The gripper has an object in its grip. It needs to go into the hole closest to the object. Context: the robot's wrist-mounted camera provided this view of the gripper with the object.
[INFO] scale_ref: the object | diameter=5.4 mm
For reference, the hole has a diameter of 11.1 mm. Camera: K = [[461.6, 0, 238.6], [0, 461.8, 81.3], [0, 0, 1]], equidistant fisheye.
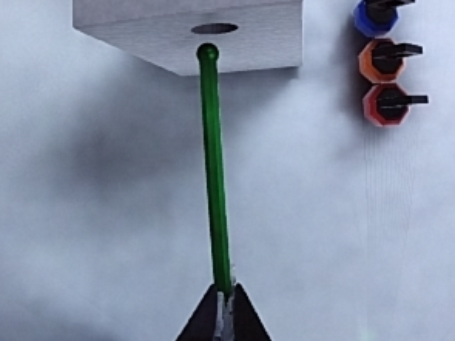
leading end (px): (207, 42)
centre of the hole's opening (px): (214, 29)
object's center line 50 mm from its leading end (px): (220, 253)
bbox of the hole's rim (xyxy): [190, 23, 238, 34]
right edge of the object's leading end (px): (217, 42)
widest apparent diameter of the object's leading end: 20 px
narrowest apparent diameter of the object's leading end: 4 px
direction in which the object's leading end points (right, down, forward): [-0.06, -0.99, 0.12]
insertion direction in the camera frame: [-0.07, -0.99, 0.11]
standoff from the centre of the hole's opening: 2 mm
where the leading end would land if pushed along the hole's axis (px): (206, 33)
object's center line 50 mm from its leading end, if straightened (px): (222, 253)
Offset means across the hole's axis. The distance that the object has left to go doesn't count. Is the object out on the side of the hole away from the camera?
Yes
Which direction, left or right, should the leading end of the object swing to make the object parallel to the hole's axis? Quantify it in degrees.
0°
